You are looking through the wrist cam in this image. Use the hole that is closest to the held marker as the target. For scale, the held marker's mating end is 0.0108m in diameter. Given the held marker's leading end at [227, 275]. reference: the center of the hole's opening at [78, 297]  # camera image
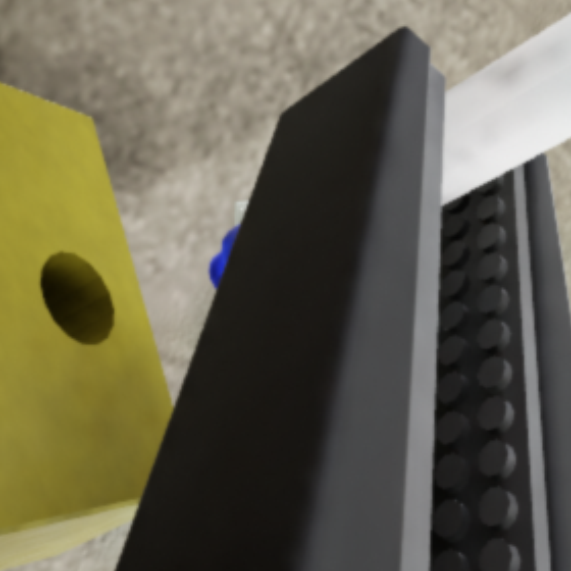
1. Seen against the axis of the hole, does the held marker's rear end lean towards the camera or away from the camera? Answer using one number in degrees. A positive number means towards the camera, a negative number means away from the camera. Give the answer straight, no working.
18

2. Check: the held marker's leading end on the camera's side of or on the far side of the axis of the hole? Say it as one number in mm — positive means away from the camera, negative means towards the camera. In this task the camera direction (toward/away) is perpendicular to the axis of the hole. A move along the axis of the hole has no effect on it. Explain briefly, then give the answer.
Leading end at [227, 275], hole at [78, 297]
Gap along the axis ≈ 19.6 mm
Pushed straight in, it lands at [122, 333]
Its miss has a component of 20.9 px away from the camera
Scale that way ≈ 4.23 px/mm
Offset = 20.9 / 4.23 = 4.9 mm
Answer: 4.9
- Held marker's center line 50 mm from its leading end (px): [520, 105]
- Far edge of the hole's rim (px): [105, 283]
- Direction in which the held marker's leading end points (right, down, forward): [-0.68, 0.47, 0.56]
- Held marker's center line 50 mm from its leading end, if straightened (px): [548, 97]
